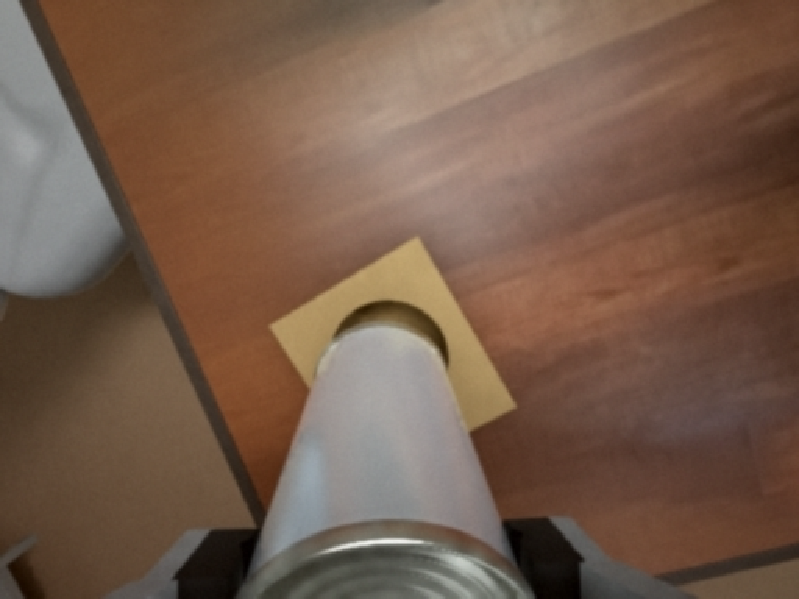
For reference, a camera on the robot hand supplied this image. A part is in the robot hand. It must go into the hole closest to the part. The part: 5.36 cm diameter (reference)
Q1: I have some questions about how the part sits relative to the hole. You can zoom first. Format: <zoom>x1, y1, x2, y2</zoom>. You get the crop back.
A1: <zoom>150, 169, 580, 599</zoom>
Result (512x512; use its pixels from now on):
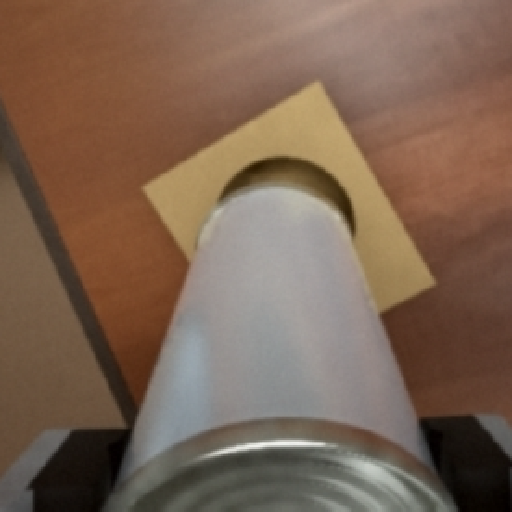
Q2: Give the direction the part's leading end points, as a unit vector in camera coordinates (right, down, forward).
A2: [-0.05, -0.30, 0.95]
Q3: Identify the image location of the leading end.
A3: (275, 254)
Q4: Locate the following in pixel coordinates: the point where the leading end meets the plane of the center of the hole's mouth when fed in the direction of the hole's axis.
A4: (284, 226)
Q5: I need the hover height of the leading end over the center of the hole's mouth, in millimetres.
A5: 29.6 mm
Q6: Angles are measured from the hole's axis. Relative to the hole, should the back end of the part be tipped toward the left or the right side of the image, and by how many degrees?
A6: Toward the left side, 9.0 degrees
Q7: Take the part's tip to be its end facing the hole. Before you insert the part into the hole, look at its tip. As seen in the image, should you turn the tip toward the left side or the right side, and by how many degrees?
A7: The right side, 9.0 degrees
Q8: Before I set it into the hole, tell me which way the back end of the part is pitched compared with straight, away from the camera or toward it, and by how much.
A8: Away from the camera by 6.3°
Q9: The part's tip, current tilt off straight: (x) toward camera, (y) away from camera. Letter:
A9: x
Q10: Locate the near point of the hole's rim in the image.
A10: (304, 159)
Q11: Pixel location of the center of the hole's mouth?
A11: (283, 226)
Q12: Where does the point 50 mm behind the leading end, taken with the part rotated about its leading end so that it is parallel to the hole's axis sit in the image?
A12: (249, 340)
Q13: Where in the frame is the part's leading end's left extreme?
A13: (197, 236)
